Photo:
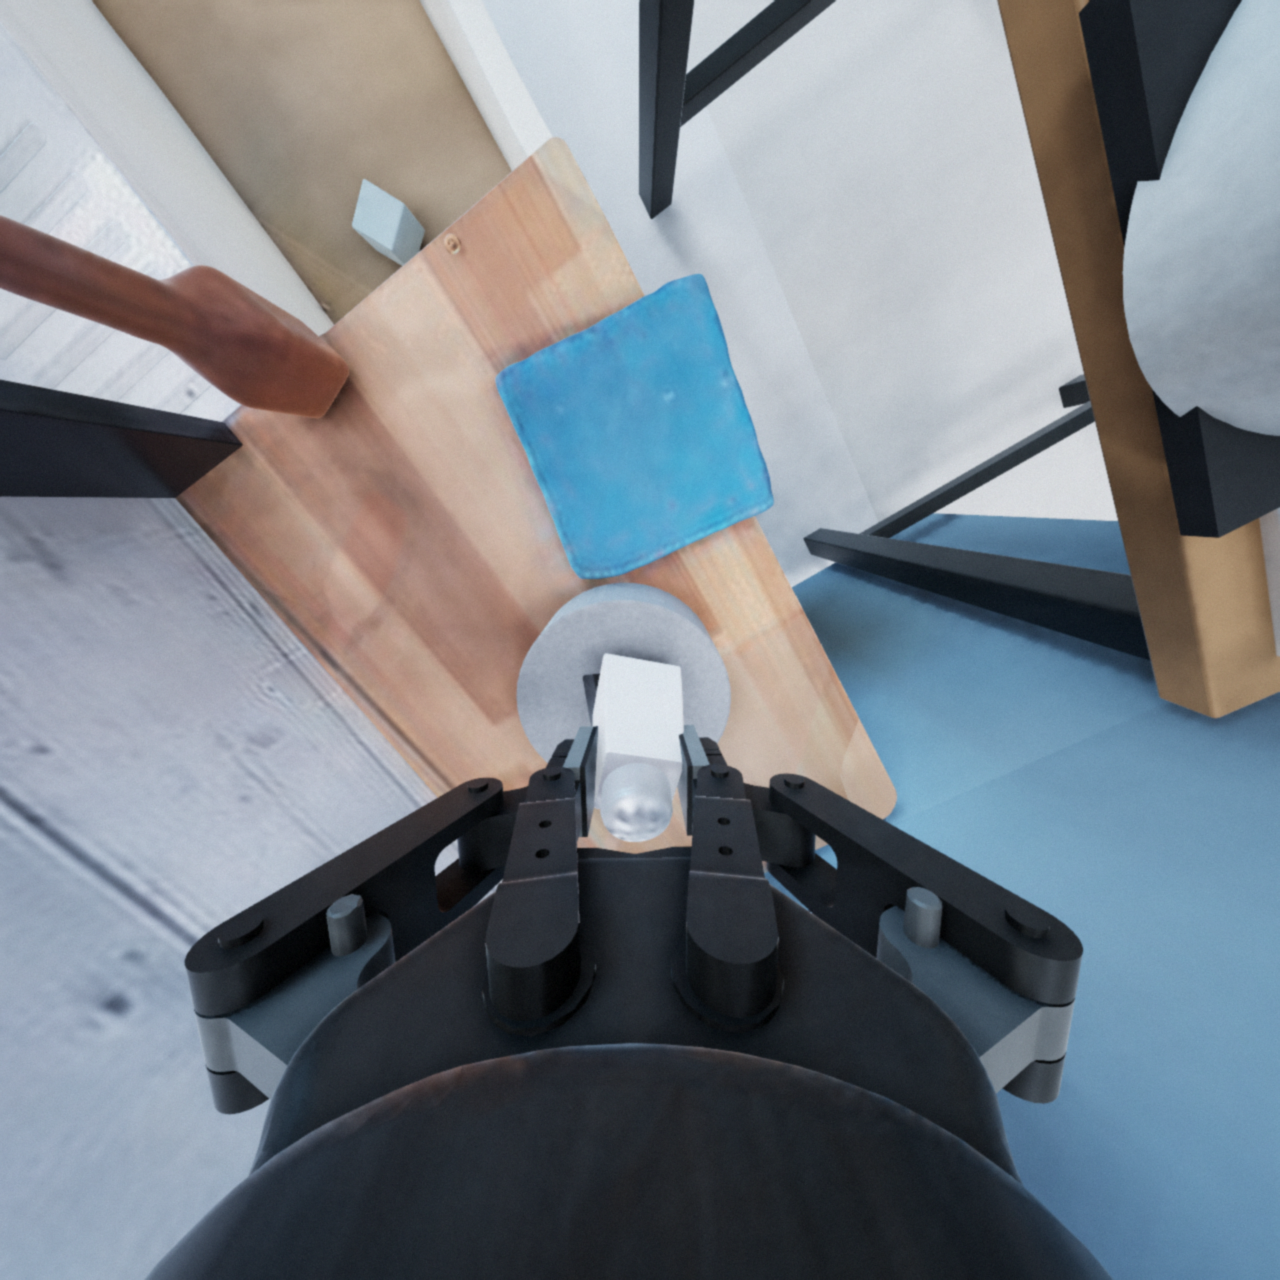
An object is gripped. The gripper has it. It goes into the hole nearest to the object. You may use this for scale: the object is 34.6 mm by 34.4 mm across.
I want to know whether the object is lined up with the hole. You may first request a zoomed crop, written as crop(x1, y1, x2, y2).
crop(470, 520, 840, 890)
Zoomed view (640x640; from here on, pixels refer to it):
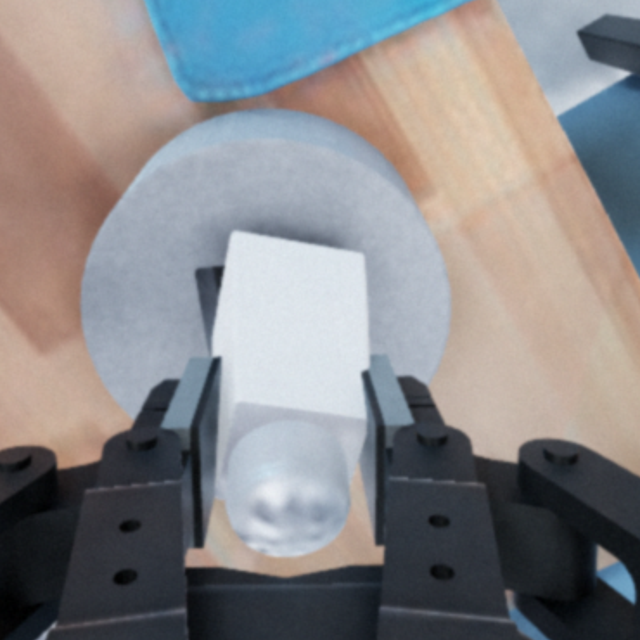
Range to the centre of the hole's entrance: 20.2 cm
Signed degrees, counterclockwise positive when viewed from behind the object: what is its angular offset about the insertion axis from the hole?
-18
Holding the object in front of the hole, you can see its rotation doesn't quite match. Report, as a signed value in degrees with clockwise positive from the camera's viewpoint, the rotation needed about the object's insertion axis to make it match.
-18 degrees
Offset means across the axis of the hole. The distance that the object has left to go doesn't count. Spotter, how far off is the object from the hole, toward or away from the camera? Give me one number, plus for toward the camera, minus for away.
+12.0 mm
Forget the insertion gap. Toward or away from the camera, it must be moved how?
Away from the camera
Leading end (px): (286, 297)
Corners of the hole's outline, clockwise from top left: (193, 268), (322, 254), (334, 368), (213, 380)
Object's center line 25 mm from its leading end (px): (285, 356)
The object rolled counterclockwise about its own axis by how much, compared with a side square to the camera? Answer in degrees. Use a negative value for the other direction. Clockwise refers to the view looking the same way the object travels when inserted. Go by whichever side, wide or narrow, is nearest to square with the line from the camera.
-11
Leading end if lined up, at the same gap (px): (264, 337)
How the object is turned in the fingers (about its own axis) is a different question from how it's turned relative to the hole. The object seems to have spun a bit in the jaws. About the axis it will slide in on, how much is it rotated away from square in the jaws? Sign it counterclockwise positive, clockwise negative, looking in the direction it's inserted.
-12°
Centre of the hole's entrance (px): (266, 319)
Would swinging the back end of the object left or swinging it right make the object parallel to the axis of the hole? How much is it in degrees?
Left, 1°
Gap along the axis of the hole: 0.0100 m
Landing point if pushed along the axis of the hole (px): (286, 281)
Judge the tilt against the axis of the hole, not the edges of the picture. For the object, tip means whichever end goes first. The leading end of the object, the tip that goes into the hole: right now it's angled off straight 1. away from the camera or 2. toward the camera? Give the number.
2
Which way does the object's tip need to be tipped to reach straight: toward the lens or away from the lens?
Away from the lens, by 7°.
